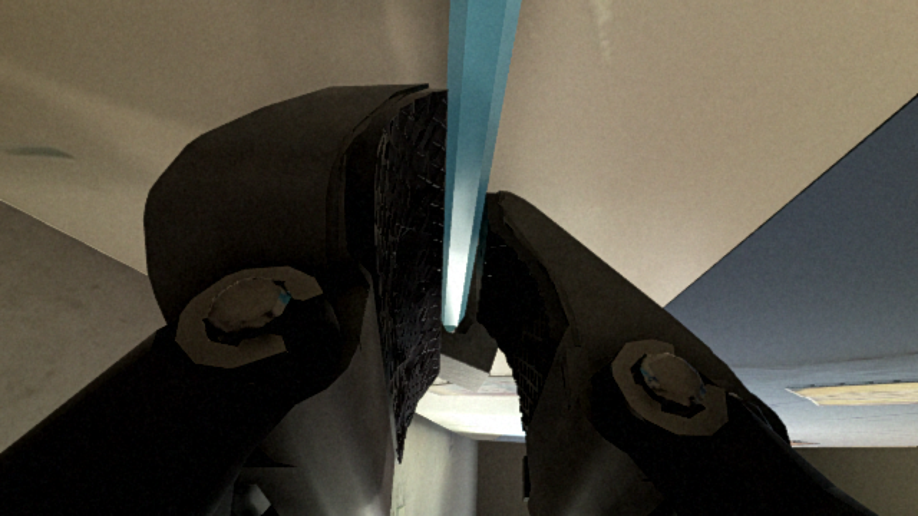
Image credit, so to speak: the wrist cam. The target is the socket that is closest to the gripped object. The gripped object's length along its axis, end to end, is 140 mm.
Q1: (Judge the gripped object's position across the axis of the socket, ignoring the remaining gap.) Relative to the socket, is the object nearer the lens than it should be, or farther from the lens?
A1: Nearer

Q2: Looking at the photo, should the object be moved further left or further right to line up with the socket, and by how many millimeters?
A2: Further right, 3.0 mm

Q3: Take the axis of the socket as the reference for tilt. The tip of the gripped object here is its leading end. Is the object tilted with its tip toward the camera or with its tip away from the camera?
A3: It's tilted 6° with its tip toward the camera.
